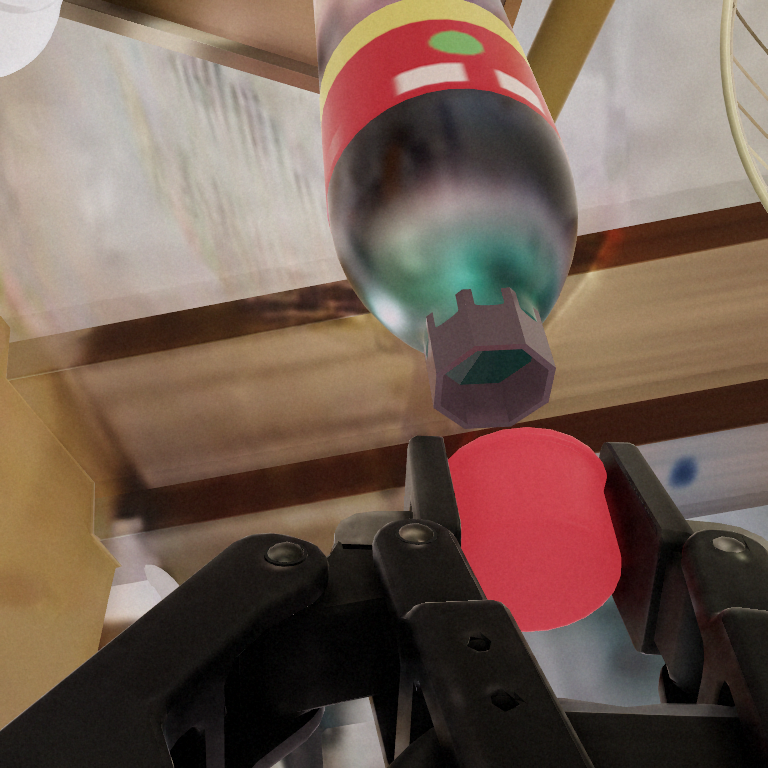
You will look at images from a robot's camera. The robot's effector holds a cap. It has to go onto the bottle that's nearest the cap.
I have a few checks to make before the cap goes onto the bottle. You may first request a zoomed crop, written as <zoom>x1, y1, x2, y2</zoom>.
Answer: <zoom>310, 240, 710, 640</zoom>
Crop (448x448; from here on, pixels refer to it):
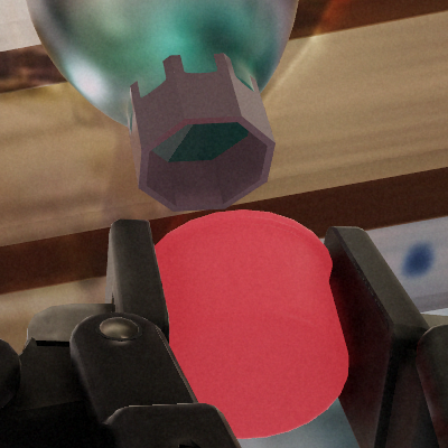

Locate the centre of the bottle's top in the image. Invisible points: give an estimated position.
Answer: (205, 166)

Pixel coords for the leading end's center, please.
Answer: (234, 283)

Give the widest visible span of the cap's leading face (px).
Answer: 198 px

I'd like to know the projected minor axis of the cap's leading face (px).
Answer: 141 px

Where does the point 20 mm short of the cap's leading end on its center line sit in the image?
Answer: (249, 376)

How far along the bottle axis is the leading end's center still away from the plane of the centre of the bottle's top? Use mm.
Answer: 24.0 mm

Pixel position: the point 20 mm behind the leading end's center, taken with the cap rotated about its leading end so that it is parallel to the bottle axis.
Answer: (261, 387)

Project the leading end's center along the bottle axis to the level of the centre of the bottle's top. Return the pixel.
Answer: (208, 180)

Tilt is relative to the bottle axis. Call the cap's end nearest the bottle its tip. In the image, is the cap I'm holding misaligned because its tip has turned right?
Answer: Yes

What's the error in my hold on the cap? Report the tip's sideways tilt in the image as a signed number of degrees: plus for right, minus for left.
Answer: 3°

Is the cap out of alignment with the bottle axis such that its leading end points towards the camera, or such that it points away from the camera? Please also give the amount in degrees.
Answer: away, 9°

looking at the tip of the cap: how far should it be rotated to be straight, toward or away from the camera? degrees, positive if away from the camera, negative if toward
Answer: -9°

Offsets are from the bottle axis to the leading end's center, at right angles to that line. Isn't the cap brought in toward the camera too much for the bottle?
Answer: No
